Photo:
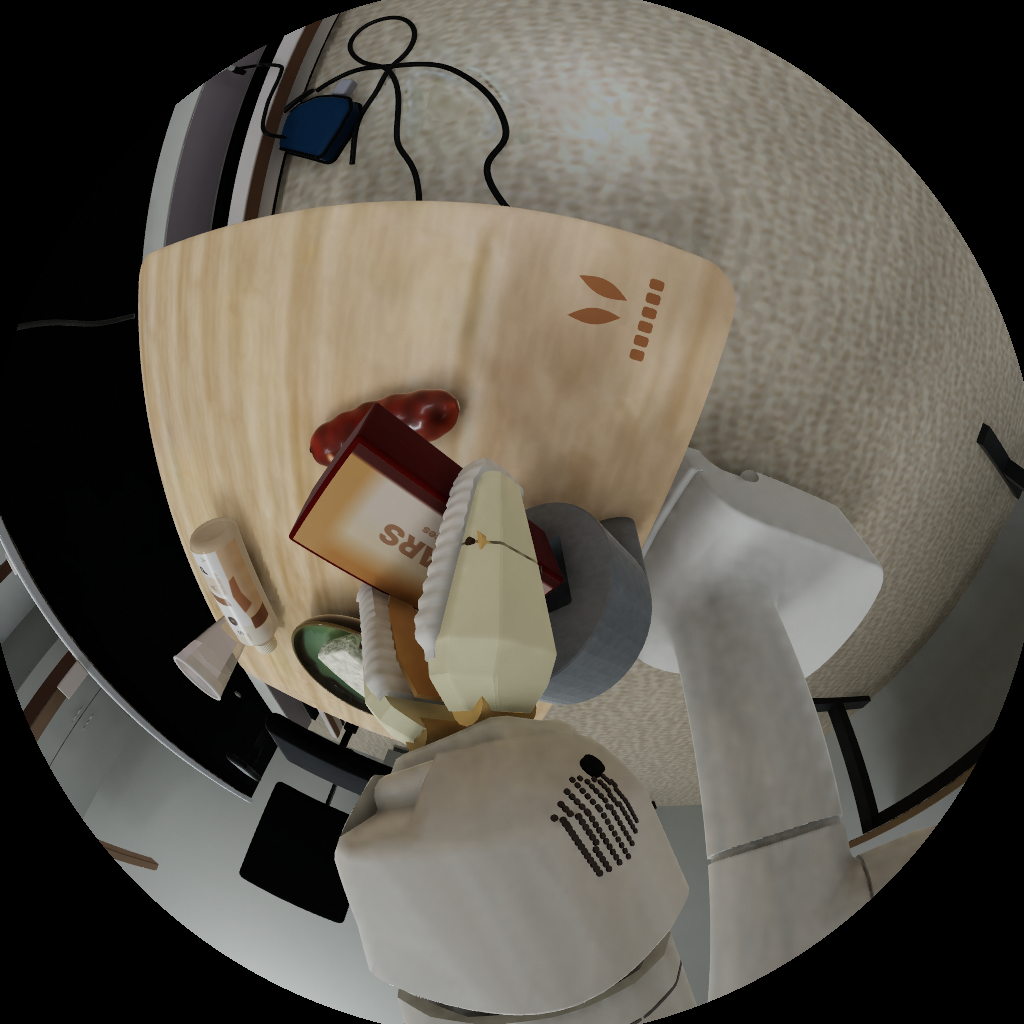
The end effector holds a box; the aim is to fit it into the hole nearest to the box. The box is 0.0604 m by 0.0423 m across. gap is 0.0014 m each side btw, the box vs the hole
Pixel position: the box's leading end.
(515, 587)
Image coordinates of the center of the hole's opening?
(519, 589)
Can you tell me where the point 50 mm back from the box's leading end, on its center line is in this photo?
(446, 544)
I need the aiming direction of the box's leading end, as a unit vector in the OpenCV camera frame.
[0.69, 0.53, 0.50]
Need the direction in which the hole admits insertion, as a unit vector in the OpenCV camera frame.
[0.64, 0.51, 0.57]
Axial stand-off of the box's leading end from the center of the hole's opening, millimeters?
3.5 mm
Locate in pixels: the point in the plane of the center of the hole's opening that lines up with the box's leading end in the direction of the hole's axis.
(519, 589)
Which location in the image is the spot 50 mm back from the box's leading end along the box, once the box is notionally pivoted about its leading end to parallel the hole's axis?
(449, 547)
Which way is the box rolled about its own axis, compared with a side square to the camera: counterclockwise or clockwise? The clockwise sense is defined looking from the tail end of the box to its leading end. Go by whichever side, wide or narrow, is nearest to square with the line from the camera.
Clockwise
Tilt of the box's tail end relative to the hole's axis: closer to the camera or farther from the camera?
Farther
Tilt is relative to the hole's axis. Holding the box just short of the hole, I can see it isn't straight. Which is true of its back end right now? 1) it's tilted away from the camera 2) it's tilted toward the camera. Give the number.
1
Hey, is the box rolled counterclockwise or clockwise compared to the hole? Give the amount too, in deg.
Counterclockwise, 12°
